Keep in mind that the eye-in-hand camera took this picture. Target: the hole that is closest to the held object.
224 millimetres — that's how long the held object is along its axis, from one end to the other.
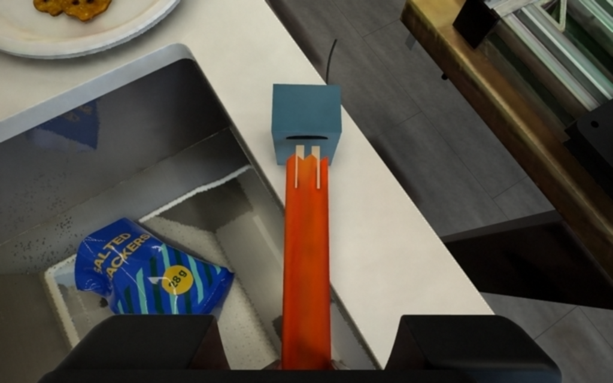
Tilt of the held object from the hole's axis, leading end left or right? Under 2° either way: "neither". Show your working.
Leading end at [307, 146]
50 mm back along its center line: [307, 225]
If it were straight, that would be at [308, 225]
The difference has a component of 0.8 px left
At about 1.72 px/mm, that's 0.8 / 1.72 = 0.5 mm
Its tail end leans asin(0.5 / 50) = 1° that way, so its leading end points right
Answer: neither

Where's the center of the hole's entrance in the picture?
[306, 137]

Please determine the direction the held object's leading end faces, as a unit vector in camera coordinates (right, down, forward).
[0.01, -0.96, 0.27]

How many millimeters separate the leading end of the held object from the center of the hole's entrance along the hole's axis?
5.5 mm

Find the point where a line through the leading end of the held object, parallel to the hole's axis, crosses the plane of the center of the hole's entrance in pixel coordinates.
[307, 138]

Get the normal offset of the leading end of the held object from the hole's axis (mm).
1.6
